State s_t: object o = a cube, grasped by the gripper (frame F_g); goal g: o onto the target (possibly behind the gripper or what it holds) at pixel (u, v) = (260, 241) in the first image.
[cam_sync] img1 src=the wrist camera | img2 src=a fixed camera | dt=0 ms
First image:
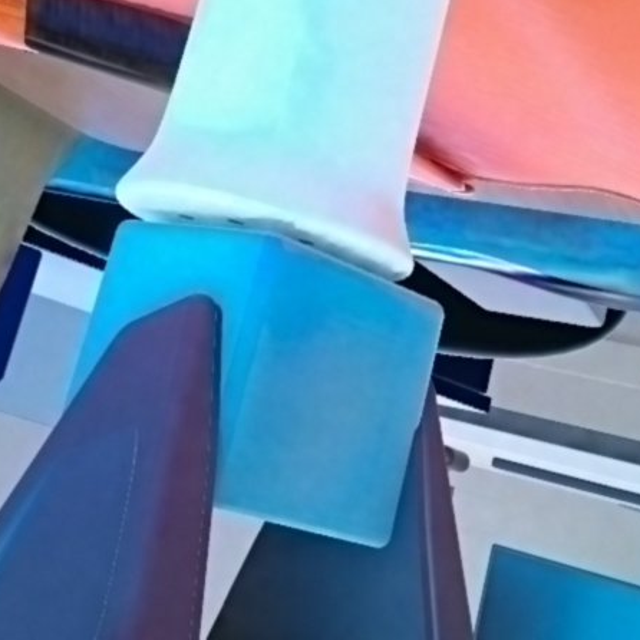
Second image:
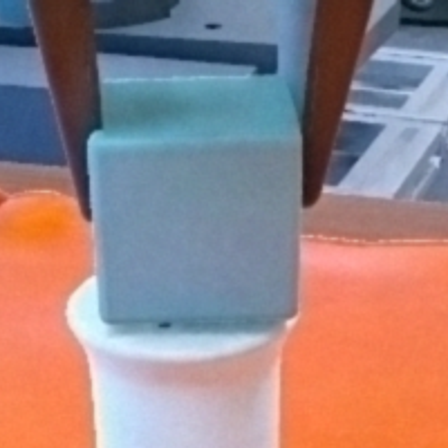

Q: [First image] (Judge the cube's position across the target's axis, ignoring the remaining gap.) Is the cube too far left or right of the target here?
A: right
